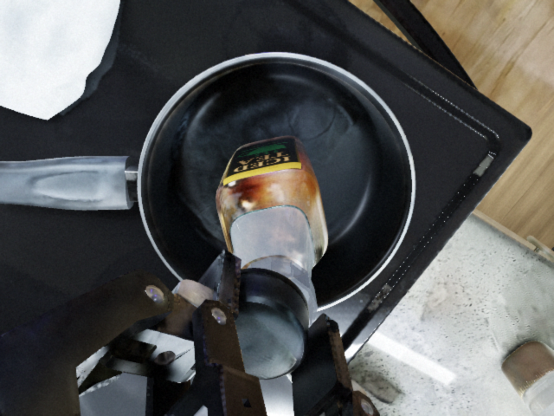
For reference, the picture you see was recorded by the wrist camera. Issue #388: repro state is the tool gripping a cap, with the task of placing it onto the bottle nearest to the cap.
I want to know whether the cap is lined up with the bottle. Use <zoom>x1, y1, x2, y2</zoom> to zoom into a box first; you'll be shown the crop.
<zoom>180, 170, 370, 360</zoom>
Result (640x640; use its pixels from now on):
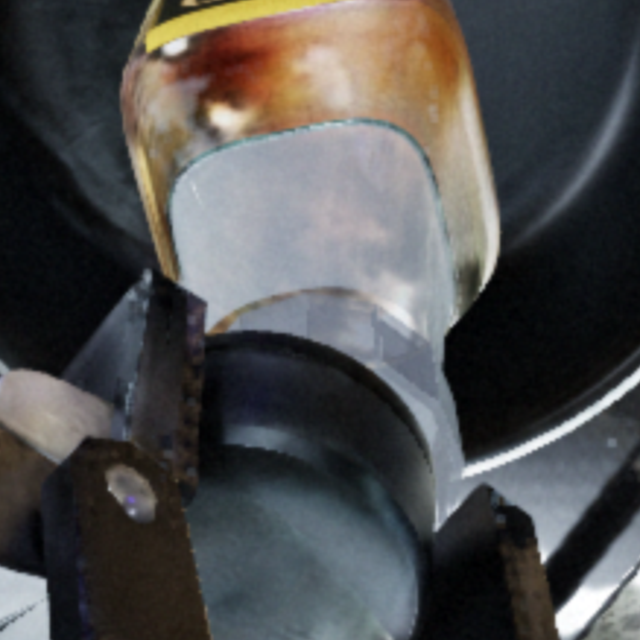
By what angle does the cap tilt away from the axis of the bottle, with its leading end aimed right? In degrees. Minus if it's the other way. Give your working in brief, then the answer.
Leading end at (273, 467)
10 mm back along its center line: (263, 526)
If it were straight, that would be at (270, 518)
The difference has a component of 7.8 px left
At about 9.07 px/mm, that's 7.8 / 9.07 = 0.9 mm
Its rear end leans asin(0.9 / 10) = 5° that way, so its leading end points right
Final answer: 5
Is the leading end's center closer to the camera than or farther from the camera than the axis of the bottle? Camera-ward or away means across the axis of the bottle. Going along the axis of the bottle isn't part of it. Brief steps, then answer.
Leading end at (273, 467), bottle at (321, 476)
Gap along the axis ≈ 5.0 mm
Pushed straight on, it lands at (274, 443)
Its miss has a component of 32.2 px closer to the camera
Scale that way ≈ 7.13 px/mm
Offset = 32.2 / 7.13 = 4.5 mm
Final answer: closer
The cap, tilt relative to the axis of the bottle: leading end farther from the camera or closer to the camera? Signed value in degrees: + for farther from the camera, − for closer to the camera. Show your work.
Leading end at (273, 467)
10 mm back along its center line: (263, 526)
If it were straight, that would be at (270, 518)
The difference has a component of 8.0 px farther from the camera
At about 7.65 px/mm, that's 8.0 / 7.65 = 1.0 mm
Its rear end leans asin(1.0 / 10) = 6° that way, so its leading end points closer to the camera
Final answer: -6
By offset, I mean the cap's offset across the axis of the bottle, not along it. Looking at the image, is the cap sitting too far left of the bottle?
Yes
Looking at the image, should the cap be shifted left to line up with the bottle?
No
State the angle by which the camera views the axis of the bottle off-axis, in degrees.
34°
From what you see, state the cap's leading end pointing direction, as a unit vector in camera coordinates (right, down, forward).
[0.08, -0.44, 0.89]
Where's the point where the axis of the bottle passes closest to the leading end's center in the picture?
(321, 501)
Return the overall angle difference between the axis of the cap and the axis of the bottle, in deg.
8°
